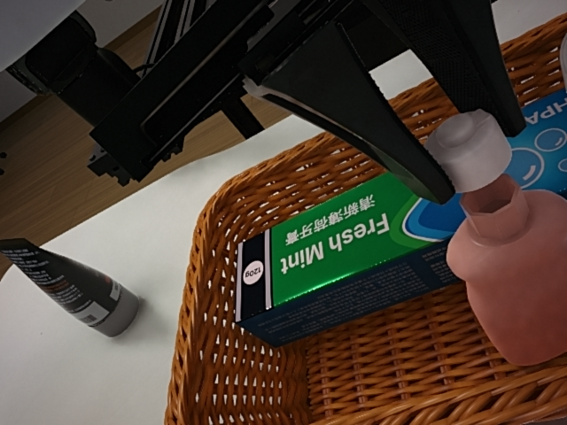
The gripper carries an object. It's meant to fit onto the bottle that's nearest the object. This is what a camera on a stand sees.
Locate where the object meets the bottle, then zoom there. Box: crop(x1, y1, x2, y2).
crop(420, 120, 560, 260)
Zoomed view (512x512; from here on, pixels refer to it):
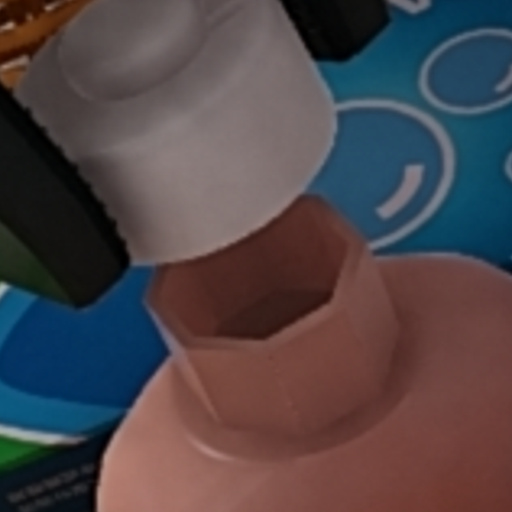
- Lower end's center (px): [201, 170]
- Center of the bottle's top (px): [250, 270]
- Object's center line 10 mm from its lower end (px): [154, 94]
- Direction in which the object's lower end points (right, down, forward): [0.61, 0.65, 0.46]
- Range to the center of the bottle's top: 18.4 cm
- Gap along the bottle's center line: 10.1 mm
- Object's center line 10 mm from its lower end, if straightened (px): [168, 98]
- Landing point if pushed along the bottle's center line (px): [232, 237]
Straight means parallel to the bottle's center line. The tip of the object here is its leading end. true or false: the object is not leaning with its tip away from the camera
true
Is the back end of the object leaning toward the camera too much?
No
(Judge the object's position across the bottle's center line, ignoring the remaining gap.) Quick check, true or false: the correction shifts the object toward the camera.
True
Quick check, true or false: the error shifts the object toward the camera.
False
